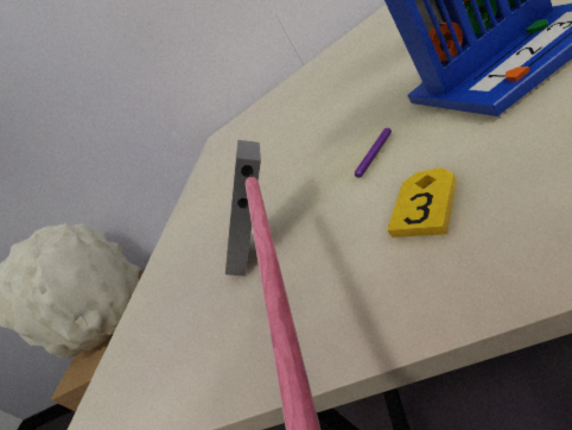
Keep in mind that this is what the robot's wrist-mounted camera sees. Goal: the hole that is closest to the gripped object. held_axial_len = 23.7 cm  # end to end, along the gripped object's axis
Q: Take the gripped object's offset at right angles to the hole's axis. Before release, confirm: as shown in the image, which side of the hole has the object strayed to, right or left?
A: Right
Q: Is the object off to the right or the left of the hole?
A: It's off to the right.
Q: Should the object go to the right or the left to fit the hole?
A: It should go to the left.
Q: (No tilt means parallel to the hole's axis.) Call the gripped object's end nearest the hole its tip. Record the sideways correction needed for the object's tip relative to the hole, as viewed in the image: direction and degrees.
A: Right, 5°
